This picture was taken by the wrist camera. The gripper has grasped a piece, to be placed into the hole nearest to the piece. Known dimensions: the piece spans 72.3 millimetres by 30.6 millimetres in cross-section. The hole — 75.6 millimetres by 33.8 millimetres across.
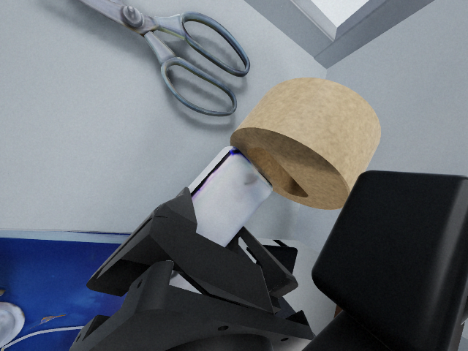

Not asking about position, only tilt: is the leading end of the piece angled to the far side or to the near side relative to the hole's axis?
Near side
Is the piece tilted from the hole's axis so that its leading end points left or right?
Right
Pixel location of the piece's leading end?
(252, 165)
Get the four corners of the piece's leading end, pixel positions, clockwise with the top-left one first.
(230, 145), (236, 145), (274, 185), (265, 181)
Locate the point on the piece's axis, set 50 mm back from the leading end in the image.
(222, 199)
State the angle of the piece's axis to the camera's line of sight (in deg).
78°
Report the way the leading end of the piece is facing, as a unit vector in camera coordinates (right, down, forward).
[0.66, -0.75, 0.08]
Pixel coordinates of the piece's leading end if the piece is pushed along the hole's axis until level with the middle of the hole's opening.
(253, 164)
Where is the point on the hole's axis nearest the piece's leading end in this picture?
(276, 176)
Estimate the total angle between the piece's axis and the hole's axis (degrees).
9°
